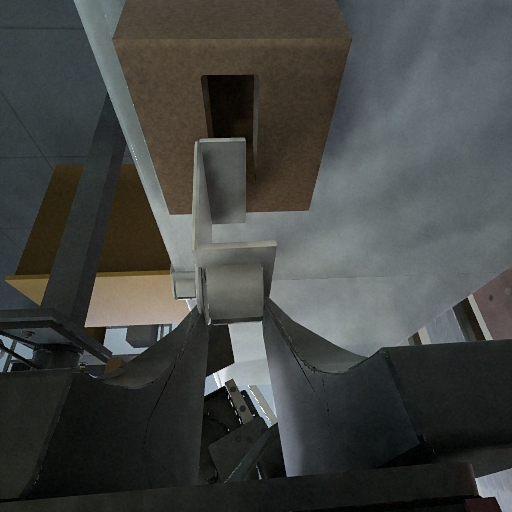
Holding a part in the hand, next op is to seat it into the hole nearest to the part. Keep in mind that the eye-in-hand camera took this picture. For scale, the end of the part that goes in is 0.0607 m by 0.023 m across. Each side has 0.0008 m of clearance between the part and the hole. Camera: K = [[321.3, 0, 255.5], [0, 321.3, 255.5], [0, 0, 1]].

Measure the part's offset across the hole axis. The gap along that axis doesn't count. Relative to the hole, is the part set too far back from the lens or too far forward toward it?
Too far back from the lens, 20 mm.

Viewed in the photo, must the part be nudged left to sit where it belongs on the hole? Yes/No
No

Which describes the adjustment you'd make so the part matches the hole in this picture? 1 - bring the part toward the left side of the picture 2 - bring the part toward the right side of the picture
2
